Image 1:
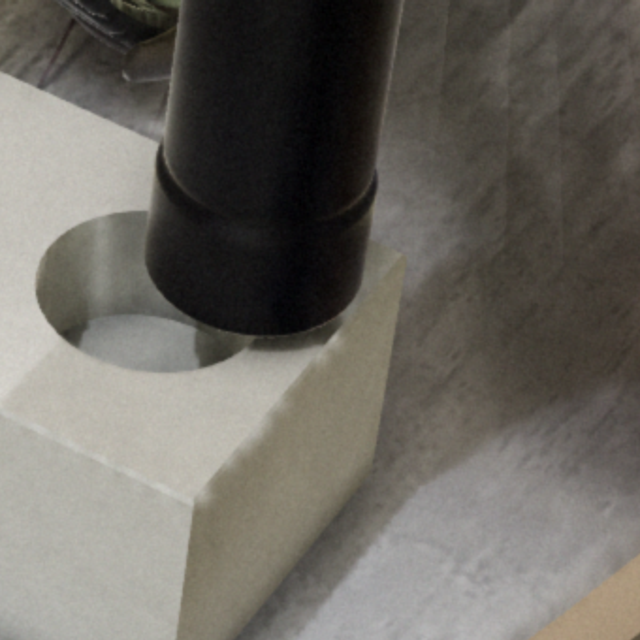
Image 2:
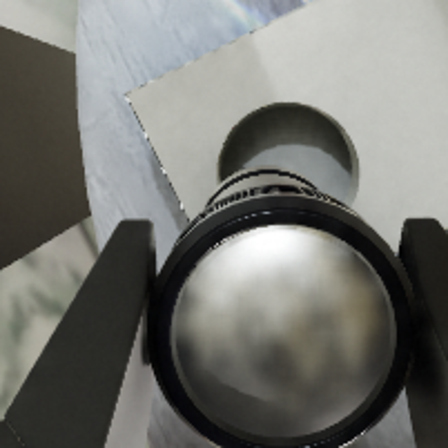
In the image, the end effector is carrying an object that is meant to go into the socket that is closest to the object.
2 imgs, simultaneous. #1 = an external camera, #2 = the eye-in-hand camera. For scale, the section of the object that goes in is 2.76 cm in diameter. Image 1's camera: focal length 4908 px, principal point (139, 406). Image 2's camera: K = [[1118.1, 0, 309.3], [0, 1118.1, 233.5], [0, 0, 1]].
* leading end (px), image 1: (253, 264)
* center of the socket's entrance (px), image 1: (153, 290)
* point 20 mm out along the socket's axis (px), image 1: (167, 171)
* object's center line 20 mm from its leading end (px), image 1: (270, 143)
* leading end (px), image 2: (267, 232)
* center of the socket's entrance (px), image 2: (288, 173)
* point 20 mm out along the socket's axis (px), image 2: (292, 179)
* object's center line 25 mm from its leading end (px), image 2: (269, 247)
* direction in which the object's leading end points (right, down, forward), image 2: [-0.06, -0.11, 0.99]
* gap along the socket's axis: 2.9 mm
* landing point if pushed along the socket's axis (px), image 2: (267, 231)
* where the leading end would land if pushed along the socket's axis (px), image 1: (250, 281)

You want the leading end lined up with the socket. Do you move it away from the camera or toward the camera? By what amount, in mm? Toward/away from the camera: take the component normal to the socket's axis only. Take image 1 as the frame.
toward, 4.0 mm

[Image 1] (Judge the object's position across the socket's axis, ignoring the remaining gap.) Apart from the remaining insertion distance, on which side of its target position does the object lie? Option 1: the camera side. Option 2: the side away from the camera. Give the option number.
2

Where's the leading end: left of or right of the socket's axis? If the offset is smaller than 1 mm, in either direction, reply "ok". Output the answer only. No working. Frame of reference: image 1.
right

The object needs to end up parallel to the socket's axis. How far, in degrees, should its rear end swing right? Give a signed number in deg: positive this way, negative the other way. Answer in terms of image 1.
-0.4
